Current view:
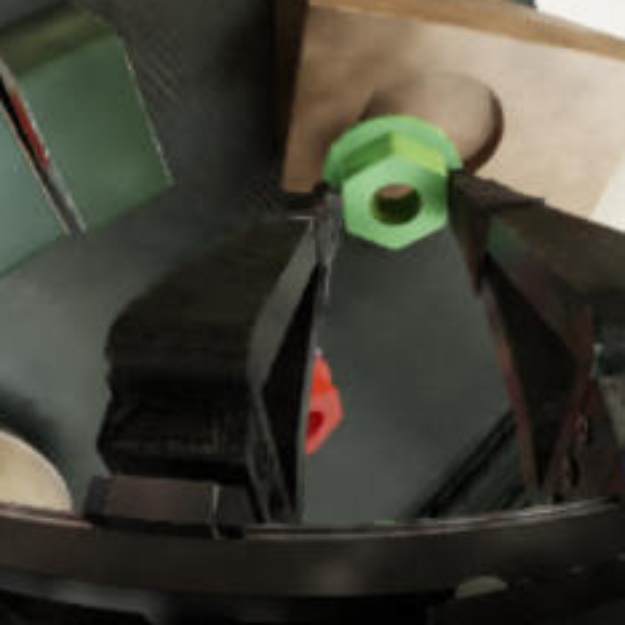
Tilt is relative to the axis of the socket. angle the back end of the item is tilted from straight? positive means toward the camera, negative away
+6°
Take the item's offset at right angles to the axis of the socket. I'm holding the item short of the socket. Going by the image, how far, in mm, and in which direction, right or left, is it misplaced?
11.7 mm, left
